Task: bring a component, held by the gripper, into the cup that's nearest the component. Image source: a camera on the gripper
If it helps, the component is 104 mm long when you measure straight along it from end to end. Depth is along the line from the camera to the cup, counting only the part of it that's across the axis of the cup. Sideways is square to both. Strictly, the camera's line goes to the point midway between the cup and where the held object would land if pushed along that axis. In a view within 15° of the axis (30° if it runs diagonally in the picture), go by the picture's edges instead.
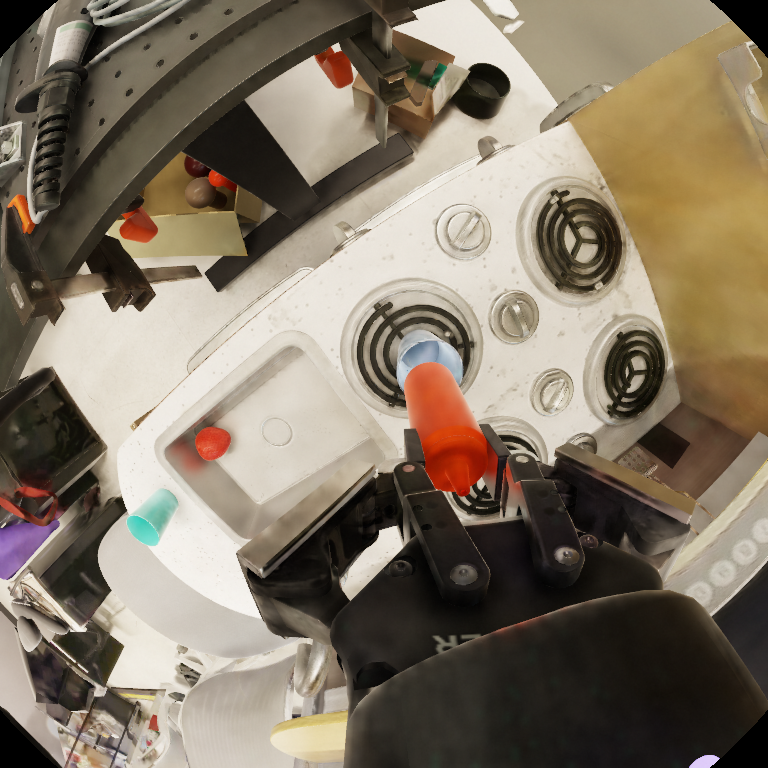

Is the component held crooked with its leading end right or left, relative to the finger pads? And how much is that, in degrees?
left, 0.9 deg
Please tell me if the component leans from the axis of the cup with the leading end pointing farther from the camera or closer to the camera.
closer
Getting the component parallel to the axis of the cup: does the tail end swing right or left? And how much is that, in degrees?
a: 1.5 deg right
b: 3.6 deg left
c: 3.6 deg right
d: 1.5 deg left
c
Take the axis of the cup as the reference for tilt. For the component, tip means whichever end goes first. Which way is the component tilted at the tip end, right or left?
Right
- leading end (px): (429, 385)
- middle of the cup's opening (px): (430, 372)
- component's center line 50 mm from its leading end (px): (441, 423)
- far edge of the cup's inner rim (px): (444, 398)
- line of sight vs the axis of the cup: 18.8 deg
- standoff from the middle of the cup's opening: 21.5 mm
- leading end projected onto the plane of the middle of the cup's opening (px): (424, 375)
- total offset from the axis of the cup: 4.9 mm
